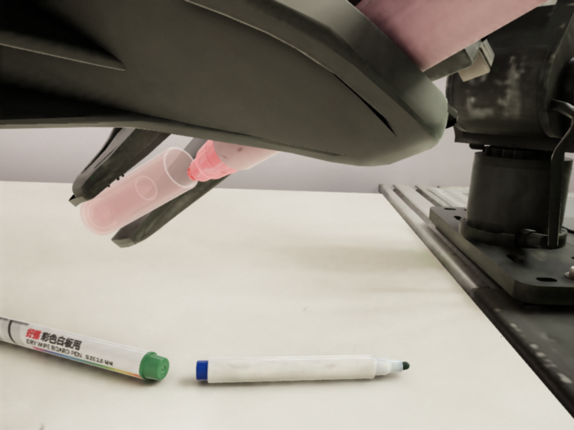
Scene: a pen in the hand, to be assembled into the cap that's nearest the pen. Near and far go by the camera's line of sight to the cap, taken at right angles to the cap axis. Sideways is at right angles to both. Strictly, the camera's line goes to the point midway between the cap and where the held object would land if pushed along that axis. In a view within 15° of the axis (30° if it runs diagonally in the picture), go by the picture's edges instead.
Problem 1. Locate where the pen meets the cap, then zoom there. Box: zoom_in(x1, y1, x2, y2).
zoom_in(110, 100, 300, 290)
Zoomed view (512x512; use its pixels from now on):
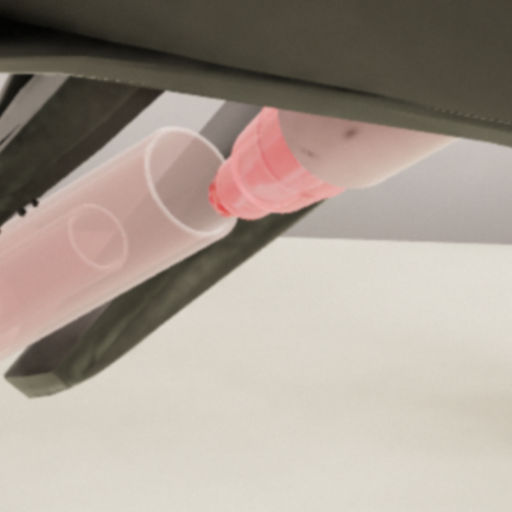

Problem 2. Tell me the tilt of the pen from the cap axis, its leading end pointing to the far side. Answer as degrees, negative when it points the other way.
+23.1

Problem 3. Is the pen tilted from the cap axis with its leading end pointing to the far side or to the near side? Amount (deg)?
23.1° to the far side

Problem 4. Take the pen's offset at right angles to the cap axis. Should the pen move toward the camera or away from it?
away

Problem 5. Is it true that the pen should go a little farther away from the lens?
Yes
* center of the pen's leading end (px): (220, 202)
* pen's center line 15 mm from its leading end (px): (283, 157)
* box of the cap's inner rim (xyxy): [150, 134, 233, 232]
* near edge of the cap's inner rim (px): (160, 200)
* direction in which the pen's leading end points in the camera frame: [-0.52, 0.19, 0.84]
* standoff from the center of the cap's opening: 8.5 mm
